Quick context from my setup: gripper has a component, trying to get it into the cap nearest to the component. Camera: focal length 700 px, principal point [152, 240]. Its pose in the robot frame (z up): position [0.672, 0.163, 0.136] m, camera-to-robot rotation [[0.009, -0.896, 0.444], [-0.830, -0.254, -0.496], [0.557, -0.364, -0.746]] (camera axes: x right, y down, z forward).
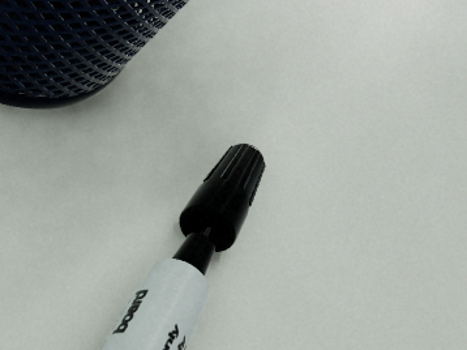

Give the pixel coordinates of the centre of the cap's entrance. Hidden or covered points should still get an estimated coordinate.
[206, 230]
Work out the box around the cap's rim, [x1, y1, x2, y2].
[182, 210, 230, 249]
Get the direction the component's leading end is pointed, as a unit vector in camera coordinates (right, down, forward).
[0.40, -0.65, 0.65]
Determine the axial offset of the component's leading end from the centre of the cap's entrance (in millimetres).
1 mm
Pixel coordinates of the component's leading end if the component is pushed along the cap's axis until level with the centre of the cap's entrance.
[209, 227]
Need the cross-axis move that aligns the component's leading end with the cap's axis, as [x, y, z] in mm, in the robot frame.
[-0.1, -0.2, -1.7]
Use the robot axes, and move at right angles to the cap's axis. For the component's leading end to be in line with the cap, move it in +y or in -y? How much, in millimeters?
0 mm
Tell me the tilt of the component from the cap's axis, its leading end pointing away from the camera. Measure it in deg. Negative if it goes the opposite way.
1.6
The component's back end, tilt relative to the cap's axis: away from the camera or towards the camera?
Towards
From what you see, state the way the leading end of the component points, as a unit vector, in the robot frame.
[0.87, -0.49, -0.03]
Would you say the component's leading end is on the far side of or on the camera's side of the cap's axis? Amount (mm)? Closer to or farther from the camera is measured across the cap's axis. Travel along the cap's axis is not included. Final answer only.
Camera's side, 2 mm
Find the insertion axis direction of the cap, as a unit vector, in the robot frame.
[0.87, -0.49, 0.00]
